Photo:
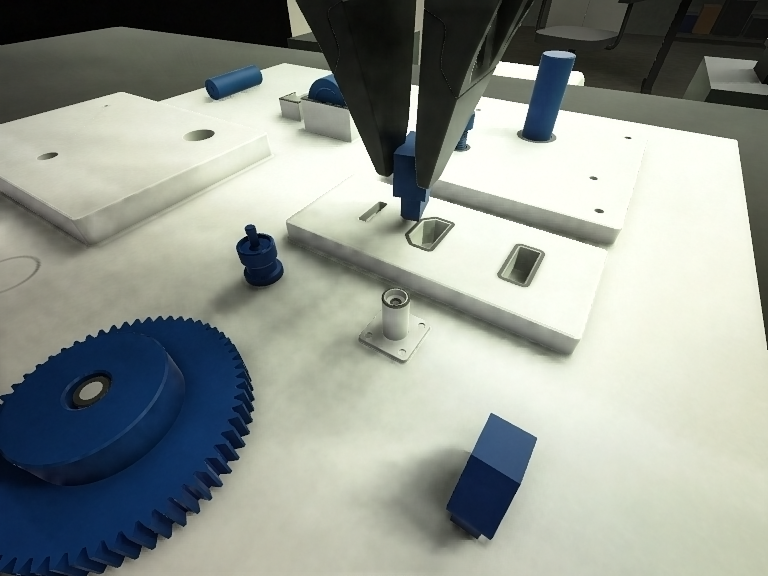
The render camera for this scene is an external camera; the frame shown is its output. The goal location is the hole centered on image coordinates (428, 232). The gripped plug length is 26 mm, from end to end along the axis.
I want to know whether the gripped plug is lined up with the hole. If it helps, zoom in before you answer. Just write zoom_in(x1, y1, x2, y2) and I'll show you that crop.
zoom_in(330, 170, 450, 290)
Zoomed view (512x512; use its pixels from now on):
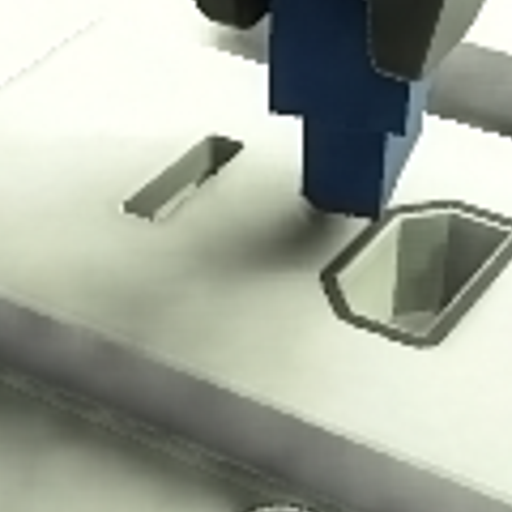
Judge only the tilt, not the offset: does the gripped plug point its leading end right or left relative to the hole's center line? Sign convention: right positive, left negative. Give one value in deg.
-1
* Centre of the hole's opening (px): [420, 265]
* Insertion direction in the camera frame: [0.01, 0.72, 0.70]
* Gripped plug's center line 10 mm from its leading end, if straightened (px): [366, 69]
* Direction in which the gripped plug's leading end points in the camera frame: [0.00, 0.72, 0.70]
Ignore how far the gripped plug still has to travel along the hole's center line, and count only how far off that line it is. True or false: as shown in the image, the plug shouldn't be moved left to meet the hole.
True
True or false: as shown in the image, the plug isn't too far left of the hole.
False
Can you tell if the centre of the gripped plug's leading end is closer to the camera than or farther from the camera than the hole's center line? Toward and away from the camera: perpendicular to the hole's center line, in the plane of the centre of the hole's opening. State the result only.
Farther
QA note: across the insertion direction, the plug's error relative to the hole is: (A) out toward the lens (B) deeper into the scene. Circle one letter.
B
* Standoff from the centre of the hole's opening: 5.5 mm
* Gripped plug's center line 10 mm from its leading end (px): [367, 68]
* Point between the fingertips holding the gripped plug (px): [359, 29]
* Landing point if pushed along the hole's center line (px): [357, 216]
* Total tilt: 1°
